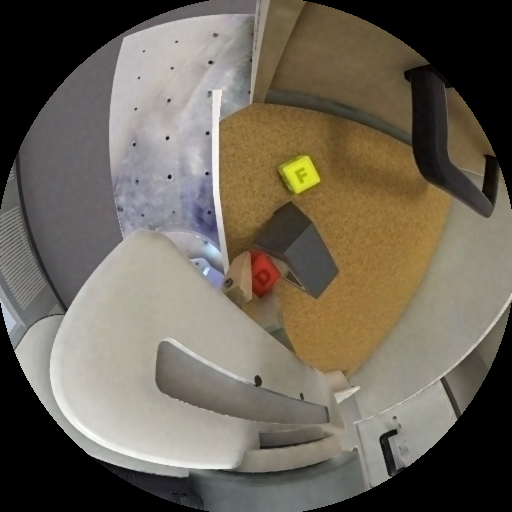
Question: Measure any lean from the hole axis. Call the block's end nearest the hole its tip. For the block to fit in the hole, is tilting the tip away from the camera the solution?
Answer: No

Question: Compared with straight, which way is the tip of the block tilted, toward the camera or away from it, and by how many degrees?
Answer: Away from the camera, 5°

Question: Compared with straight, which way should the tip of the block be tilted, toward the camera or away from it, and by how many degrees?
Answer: Toward the camera, 5°

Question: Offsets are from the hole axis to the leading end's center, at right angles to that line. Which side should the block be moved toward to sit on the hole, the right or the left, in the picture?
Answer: right
